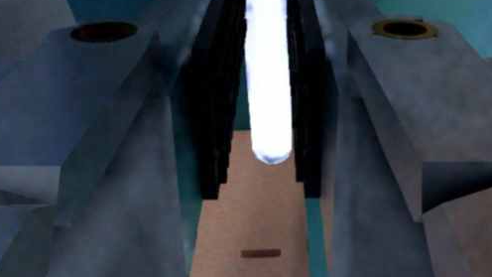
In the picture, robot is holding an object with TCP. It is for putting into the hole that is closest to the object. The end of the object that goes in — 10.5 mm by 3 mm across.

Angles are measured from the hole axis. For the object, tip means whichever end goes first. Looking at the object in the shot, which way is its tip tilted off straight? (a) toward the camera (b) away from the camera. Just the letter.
b

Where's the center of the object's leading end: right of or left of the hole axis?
right

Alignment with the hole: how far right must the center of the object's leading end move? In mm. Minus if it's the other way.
-5

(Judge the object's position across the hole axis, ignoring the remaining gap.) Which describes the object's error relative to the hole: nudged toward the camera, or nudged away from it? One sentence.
It's nudged away from the camera.

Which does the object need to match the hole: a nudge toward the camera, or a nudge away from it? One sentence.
It needs a nudge toward the camera.

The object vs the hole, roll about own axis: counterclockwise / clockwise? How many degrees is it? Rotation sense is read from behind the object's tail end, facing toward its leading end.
1° counterclockwise
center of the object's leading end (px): (272,161)
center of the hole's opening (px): (260,253)
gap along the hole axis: 28 mm
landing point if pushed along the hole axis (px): (277,248)
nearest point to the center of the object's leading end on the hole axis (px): (255,166)
